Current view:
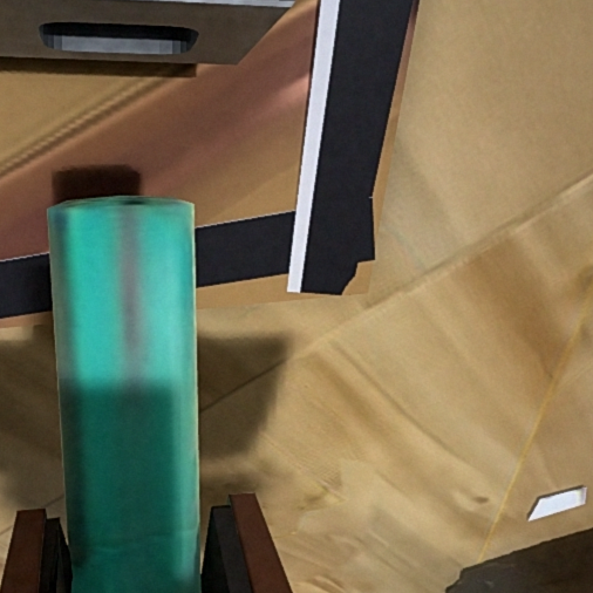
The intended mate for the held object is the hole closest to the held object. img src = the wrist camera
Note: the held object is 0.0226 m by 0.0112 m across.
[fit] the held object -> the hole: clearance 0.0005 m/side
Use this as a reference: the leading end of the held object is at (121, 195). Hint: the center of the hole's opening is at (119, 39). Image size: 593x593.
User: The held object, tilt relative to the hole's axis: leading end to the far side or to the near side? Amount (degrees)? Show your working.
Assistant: Leading end at (121, 195)
50 mm back along its center line: (132, 490)
If it were straight, that would be at (122, 494)
The difference has a component of 3.4 px to the far side
At about 3.27 px/mm, that's 3.4 / 3.27 = 1.0 mm
Its tail end leans asin(1.0 / 50) = 1° that way, so its leading end points to the near side
Answer: near side, 1 degree

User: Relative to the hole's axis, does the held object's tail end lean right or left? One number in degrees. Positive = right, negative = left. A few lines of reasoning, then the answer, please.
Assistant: Leading end at (121, 195)
50 mm back along its center line: (132, 490)
If it were straight, that would be at (122, 494)
The difference has a component of 10.5 px right
At about 5.86 px/mm, that's 10.5 / 5.86 = 1.8 mm
Its tail end leans asin(1.8 / 50) = 2° that way, so its leading end points left
Answer: 2

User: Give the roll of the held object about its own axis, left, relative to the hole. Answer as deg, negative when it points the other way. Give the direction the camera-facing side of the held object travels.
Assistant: 6

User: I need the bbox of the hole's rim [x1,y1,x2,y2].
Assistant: [38, 22, 197, 54]

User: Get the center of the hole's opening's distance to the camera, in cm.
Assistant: 8.3 cm

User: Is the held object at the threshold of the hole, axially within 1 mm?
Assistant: no

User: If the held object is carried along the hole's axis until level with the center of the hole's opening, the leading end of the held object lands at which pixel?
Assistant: (120, 38)
